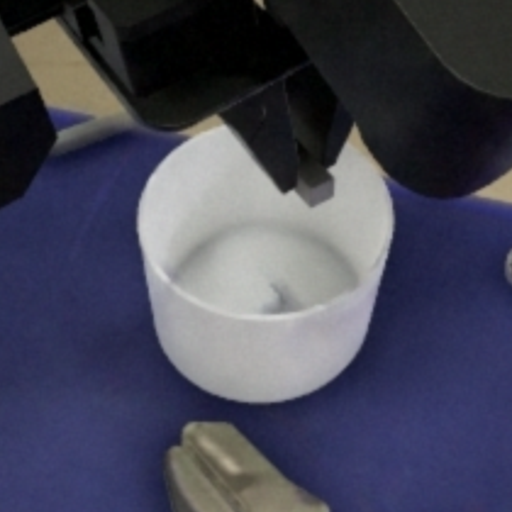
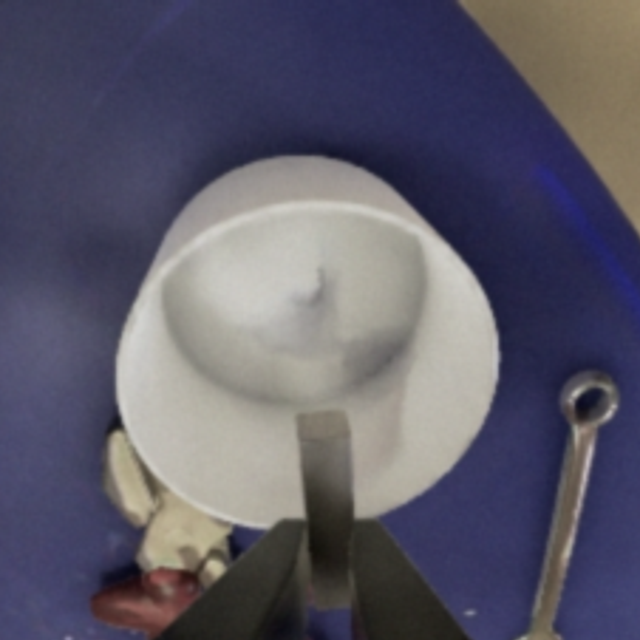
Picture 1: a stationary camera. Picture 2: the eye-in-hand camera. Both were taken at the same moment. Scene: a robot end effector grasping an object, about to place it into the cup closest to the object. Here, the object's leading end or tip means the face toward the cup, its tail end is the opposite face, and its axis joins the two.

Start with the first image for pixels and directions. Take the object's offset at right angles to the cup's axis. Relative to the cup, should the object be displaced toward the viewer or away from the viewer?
Away from the viewer
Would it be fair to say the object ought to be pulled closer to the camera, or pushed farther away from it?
pushed
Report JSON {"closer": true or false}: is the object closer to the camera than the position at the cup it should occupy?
{"closer": true}
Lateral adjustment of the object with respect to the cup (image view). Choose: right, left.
Left
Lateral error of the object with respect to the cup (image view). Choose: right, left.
Right
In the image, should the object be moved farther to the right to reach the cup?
No
